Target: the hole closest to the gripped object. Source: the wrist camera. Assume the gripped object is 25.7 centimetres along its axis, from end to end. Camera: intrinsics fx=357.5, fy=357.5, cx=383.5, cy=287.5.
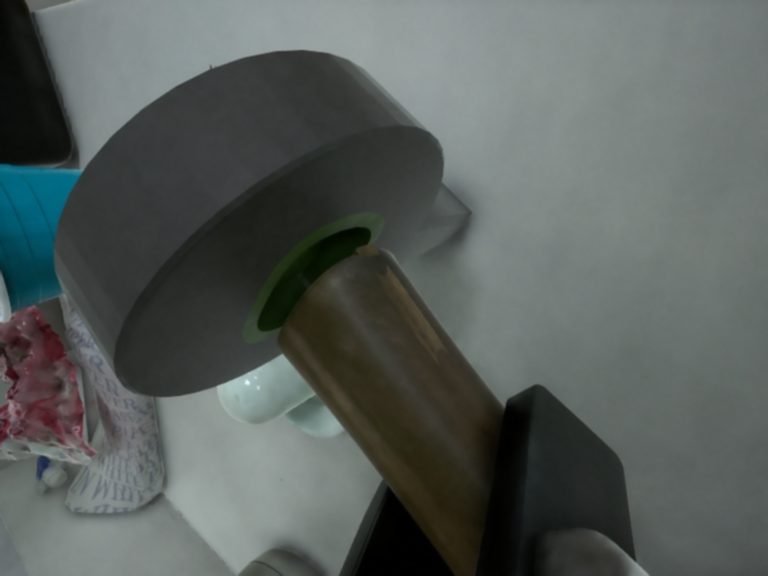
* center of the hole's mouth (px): [315, 282]
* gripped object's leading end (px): [329, 294]
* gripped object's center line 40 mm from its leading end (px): [445, 439]
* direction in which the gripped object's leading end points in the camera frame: [-0.63, -0.75, 0.21]
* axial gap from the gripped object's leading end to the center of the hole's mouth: 5.3 mm
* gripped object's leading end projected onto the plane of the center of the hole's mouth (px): [314, 277]
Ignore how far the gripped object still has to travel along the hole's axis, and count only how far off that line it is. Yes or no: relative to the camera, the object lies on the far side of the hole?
No
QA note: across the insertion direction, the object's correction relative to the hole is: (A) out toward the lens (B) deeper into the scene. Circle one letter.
B
